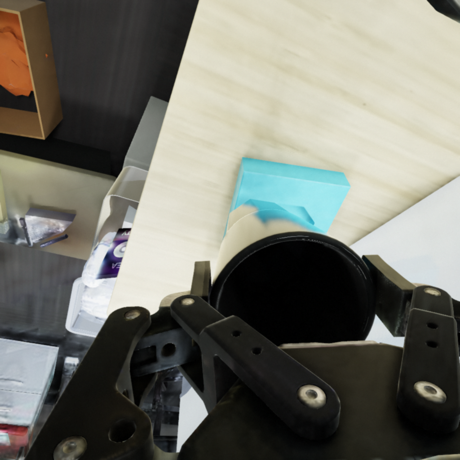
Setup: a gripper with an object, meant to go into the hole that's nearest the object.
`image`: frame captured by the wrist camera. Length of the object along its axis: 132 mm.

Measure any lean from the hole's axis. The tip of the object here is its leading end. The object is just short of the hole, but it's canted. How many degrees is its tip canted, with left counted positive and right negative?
+6°
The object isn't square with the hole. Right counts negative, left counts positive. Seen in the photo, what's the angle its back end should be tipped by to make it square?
6°
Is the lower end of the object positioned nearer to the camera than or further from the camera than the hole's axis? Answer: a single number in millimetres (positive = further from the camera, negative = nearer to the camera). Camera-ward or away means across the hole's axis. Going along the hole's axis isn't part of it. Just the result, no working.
-30
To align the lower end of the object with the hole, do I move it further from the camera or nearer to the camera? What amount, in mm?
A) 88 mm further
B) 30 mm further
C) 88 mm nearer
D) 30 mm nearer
B
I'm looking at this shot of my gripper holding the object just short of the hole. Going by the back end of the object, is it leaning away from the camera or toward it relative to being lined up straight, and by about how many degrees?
Toward the camera, 25°
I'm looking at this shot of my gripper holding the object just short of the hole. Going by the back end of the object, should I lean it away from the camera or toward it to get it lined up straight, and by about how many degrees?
Away from the camera, 25°
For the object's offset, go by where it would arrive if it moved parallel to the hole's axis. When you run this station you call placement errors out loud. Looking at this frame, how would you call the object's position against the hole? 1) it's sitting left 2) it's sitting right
1
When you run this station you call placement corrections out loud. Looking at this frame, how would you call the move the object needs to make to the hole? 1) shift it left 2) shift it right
2
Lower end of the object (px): [256, 229]
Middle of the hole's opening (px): [281, 228]
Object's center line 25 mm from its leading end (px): [260, 238]
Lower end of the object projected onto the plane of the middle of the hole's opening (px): [253, 209]
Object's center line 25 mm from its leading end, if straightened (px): [259, 250]
